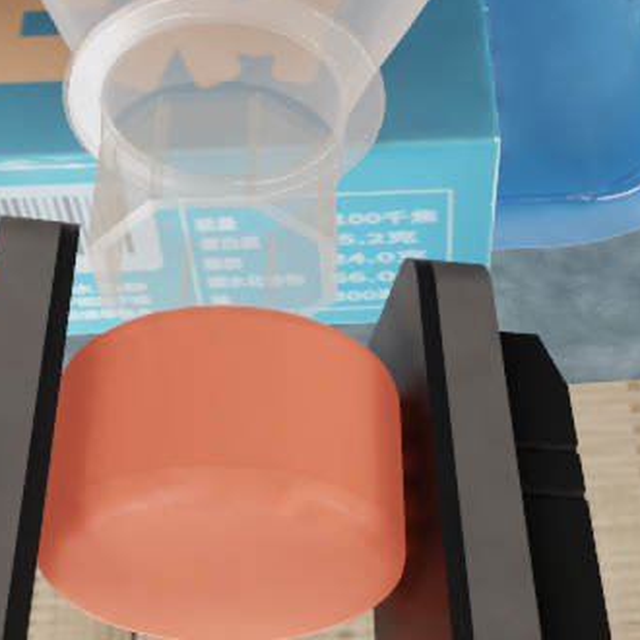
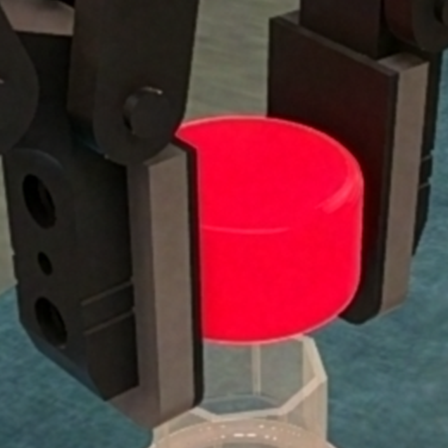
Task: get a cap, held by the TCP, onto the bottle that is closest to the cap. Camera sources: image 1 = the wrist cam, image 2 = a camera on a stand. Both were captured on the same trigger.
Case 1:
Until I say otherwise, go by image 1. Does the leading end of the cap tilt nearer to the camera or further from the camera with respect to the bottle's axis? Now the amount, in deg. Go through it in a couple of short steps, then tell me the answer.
Leading end at [229, 392]
10 mm back along its center line: [224, 499]
If it were straight, that would be at [224, 498]
The difference has a component of 1.1 px further from the camera
At about 5.93 px/mm, that's 1.1 / 5.93 = 0.2 mm
Its rear end leans asin(0.2 / 10) = 1° that way, so its leading end points nearer to the camera
So: nearer, 1°
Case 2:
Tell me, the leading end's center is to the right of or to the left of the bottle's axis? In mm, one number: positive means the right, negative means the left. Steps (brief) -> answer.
Leading end at [229, 392], bottle at [214, 275]
Gap along the axis ≈ 12.4 mm
Pushed straight on, it lands at [234, 276]
Its miss has a component of 20.2 px to the right
Scale that way ≈ 10.83 px/mm
Offset = 20.2 / 10.83 = 1.9 mm
So: 1.9
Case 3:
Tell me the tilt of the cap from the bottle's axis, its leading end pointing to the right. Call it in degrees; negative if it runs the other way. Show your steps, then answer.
Leading end at [229, 392]
10 mm back along its center line: [224, 499]
If it were straight, that would be at [224, 498]
The difference has a component of 0.4 px to the left
At about 12.24 px/mm, that's 0.4 / 12.24 = 0.0 mm
Its rear end leans asin(0.0 / 10) = 0° that way
So: 0
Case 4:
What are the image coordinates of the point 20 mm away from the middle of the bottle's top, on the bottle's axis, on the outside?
[203, 471]
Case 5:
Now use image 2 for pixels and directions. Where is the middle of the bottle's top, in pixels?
[236, 367]
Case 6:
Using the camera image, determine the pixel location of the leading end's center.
[243, 282]
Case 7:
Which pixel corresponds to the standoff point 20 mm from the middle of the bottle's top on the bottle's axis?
[232, 236]
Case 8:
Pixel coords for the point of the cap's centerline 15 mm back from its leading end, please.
[242, 179]
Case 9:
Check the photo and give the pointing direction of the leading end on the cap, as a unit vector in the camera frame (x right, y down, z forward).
[-0.02, 0.81, 0.59]
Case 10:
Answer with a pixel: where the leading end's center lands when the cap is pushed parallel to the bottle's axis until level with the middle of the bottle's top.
[245, 361]
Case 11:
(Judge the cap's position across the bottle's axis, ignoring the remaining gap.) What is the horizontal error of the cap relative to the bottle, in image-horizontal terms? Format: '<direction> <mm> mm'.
right 1.2 mm
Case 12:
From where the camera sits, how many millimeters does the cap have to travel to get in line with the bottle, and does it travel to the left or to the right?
1.2 mm, to the left
